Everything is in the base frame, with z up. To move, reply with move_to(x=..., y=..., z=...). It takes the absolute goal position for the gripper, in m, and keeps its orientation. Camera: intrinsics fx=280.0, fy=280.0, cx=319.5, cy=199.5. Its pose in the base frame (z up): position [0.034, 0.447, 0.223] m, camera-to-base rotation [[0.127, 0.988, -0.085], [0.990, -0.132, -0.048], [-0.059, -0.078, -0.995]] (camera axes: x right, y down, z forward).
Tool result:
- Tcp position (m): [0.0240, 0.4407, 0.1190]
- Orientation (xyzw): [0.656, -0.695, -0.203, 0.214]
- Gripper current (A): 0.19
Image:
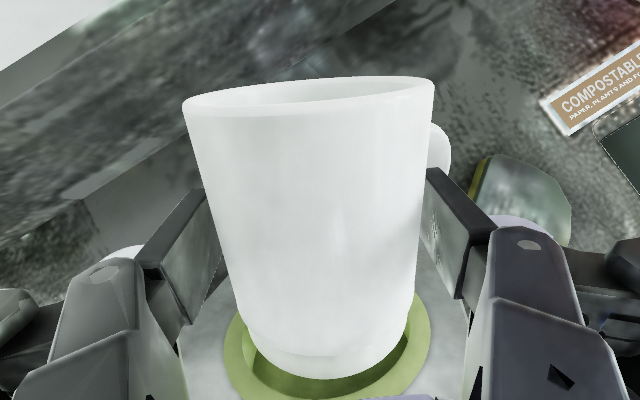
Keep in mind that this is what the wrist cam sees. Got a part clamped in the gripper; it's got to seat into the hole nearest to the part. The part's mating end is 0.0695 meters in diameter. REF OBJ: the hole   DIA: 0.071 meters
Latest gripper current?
0.19 A
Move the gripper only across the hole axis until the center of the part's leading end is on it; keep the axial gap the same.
move_to(x=0.0244, y=0.4390, z=0.1198)
